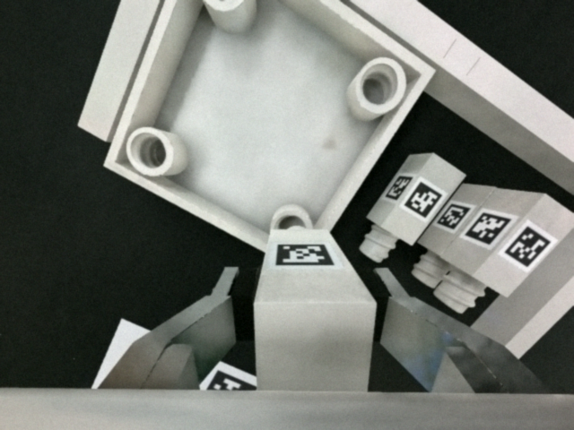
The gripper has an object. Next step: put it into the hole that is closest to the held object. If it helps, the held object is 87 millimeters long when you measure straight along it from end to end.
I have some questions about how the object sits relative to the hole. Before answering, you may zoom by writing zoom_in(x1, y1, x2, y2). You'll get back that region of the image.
zoom_in(230, 180, 360, 310)
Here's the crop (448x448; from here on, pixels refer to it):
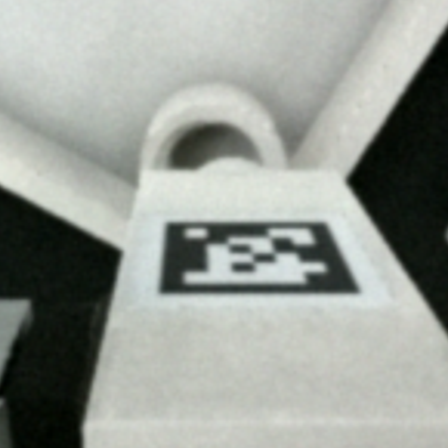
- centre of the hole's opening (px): [209, 172]
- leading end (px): [230, 206]
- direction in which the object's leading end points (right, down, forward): [-0.01, -0.22, 0.98]
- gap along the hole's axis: 19 mm
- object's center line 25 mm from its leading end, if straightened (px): [237, 261]
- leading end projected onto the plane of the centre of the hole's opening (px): [227, 176]

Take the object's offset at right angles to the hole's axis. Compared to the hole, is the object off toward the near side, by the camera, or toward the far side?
Toward the far side, 1 mm.

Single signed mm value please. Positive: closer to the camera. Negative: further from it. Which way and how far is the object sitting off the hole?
-1

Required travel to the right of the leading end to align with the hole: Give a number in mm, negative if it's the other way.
-4

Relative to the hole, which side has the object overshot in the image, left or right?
Right

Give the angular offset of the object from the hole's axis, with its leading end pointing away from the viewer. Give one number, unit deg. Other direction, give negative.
0.3

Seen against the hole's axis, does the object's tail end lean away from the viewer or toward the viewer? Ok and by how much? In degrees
toward, 0.3°
